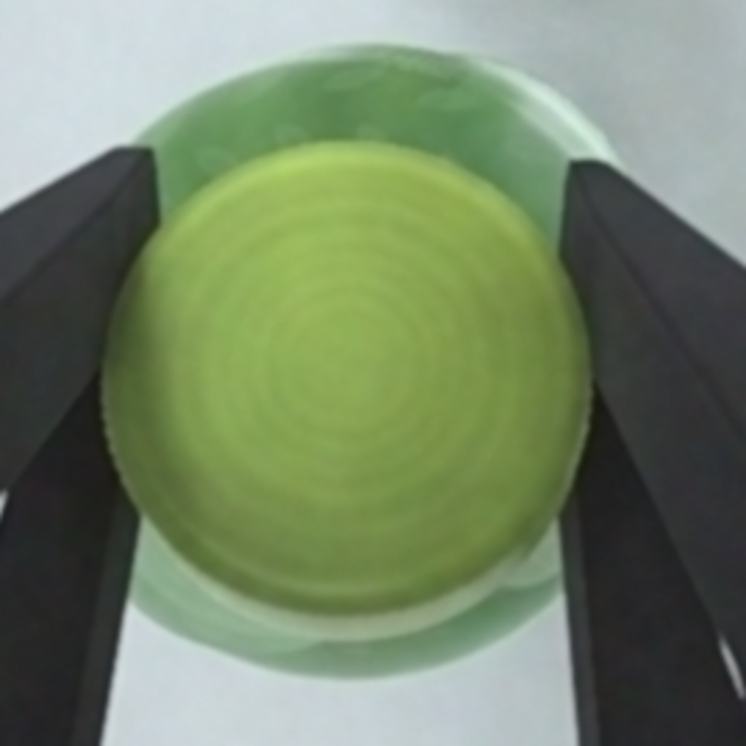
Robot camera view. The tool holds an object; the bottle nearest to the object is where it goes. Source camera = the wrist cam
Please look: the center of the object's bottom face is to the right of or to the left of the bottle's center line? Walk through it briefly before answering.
Leading end at [352, 407], bottle at [247, 481]
Gap along the axis ≈ 7.7 mm
Pushed straight on, it lands at [367, 386]
Its miss has a component of 120.4 px to the right
Scale that way ≈ 13.95 px/mm
Offset = 120.4 / 13.95 = 8.6 mm
Answer: right
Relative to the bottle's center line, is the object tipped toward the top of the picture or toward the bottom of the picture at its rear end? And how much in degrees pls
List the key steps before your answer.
Leading end at [352, 407]
10 mm back along its center line: [347, 370]
If it were straight, that would be at [331, 439]
The difference has a component of 67.1 px toward the top of the picture
At about 16.33 px/mm, that's 67.1 / 16.33 = 4.1 mm
Its rear end leans asin(4.1 / 10) = 24° that way, so its leading end points toward the bottom of the picture
Answer: up, 24°
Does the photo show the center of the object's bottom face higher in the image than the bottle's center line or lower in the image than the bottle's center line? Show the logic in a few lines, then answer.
Leading end at [352, 407], bottle at [247, 481]
Gap along the axis ≈ 7.7 mm
Pushed straight on, it lands at [367, 386]
Its miss has a component of 97.0 px toward the top of the picture
Scale that way ≈ 13.83 px/mm
Offset = 97.0 / 13.83 = 7.0 mm
Answer: higher
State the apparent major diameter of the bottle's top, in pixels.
360 px
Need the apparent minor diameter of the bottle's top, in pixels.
344 px
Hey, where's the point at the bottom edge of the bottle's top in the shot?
[250, 657]
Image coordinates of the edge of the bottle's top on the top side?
[245, 302]
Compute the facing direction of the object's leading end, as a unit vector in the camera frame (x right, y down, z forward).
[-0.02, 0.30, 0.95]
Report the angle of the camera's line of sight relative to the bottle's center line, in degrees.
17°
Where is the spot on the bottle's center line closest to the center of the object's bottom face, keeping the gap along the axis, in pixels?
[225, 509]
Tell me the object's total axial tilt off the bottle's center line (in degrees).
25°
